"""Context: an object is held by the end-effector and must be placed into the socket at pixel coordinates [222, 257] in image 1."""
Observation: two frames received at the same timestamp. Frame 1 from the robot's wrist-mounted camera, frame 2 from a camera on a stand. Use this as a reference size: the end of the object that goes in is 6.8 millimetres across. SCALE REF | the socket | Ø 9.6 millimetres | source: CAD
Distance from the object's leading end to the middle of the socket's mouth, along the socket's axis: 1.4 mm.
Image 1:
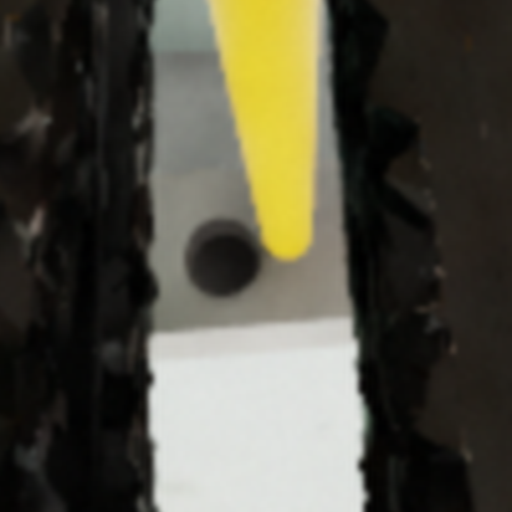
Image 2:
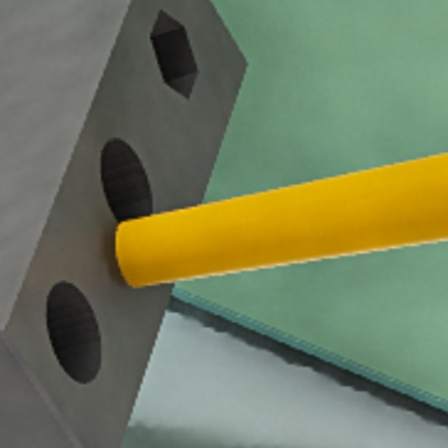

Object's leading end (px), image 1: x=287, y=233
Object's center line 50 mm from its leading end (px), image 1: x=275, y=108
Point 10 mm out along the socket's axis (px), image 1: x=219, y=246
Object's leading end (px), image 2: x=129, y=254
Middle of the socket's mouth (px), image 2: x=126, y=186
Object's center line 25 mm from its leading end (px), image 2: x=382, y=208
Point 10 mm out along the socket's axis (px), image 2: x=218, y=160
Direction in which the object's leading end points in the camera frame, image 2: [-0.86, 0.18, 0.48]
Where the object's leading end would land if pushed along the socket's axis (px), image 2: x=117, y=257
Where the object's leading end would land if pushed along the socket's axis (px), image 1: x=287, y=234
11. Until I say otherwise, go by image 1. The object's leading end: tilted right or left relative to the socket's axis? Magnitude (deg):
Right, 1°
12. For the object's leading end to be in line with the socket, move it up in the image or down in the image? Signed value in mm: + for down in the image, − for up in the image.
3
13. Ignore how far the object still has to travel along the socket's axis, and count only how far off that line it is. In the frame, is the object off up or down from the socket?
up
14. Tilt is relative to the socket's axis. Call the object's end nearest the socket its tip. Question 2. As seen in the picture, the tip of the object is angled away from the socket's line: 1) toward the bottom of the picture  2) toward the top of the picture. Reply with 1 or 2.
1
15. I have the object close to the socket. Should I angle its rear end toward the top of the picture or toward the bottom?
Bottom
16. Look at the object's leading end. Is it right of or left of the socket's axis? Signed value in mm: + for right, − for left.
8
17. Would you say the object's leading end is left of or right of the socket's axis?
Right
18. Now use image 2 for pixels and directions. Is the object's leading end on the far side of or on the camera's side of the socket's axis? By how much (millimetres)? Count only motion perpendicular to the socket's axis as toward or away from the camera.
Camera's side, 6 mm
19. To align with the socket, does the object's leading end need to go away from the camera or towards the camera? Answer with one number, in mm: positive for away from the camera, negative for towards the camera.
6
